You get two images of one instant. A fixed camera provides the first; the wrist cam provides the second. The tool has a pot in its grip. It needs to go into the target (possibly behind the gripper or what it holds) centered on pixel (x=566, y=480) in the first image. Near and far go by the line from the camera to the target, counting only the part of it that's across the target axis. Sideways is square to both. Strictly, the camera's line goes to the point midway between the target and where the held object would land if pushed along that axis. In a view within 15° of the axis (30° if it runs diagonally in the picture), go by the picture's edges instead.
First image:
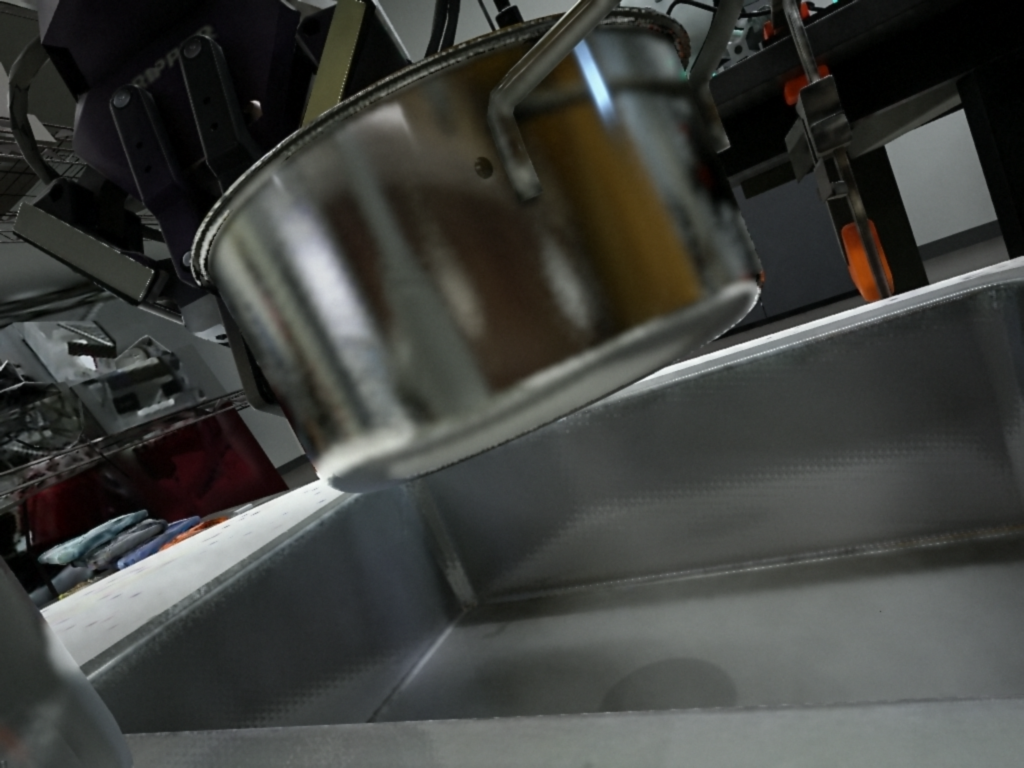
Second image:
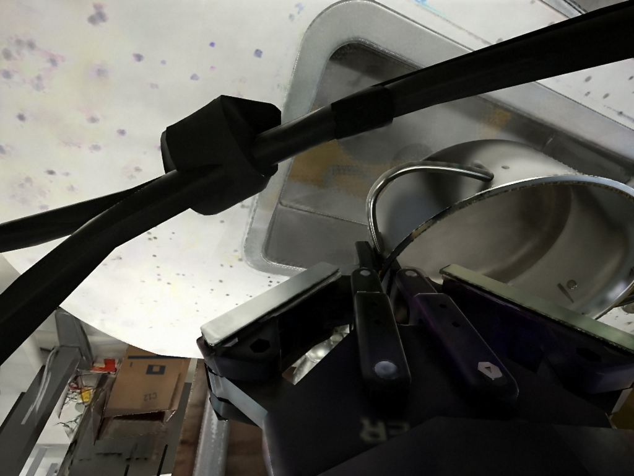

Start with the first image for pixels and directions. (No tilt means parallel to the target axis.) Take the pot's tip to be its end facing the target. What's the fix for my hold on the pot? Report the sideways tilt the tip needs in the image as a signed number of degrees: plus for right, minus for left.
-3°
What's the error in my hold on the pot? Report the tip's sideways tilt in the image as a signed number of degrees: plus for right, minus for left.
3°
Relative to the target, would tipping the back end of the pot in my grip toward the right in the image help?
Yes
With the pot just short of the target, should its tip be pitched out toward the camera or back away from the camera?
Back away from the camera
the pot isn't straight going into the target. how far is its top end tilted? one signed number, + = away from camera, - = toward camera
+5°
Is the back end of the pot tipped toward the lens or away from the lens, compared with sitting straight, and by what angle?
Away from the lens, 5°
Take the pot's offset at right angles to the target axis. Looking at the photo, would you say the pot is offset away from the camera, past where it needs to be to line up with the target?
Yes
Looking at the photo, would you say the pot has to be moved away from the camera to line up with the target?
No
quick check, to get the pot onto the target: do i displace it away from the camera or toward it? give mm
toward the camera, 10.3 mm
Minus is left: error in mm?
3.3 mm
